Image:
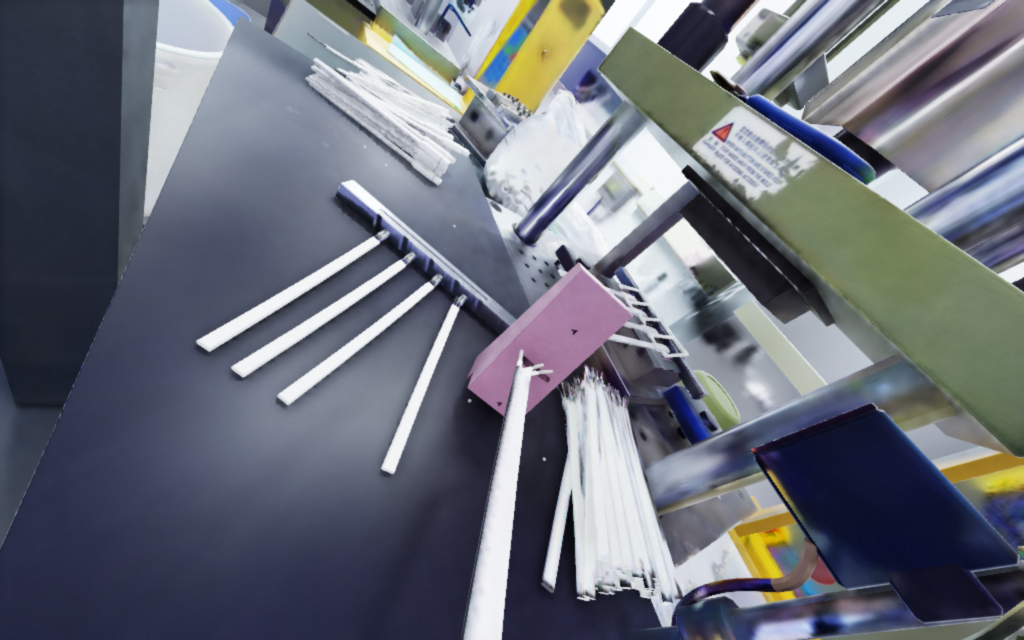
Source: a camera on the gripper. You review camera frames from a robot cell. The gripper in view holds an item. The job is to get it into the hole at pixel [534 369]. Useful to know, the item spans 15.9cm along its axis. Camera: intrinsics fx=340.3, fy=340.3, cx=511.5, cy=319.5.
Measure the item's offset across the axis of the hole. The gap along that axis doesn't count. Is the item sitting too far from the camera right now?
No

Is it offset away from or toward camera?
Toward

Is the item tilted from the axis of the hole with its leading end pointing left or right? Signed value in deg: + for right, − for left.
+1

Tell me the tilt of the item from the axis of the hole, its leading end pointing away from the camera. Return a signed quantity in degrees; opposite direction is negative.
-2

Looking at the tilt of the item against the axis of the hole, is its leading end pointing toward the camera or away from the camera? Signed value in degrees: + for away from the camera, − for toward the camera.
-2
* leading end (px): (536, 361)
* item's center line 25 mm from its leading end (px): (535, 384)
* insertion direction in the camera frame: [0.08, -0.34, 0.94]
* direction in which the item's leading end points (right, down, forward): [0.10, -0.36, 0.93]
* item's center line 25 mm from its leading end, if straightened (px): (536, 383)
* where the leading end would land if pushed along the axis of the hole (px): (537, 346)
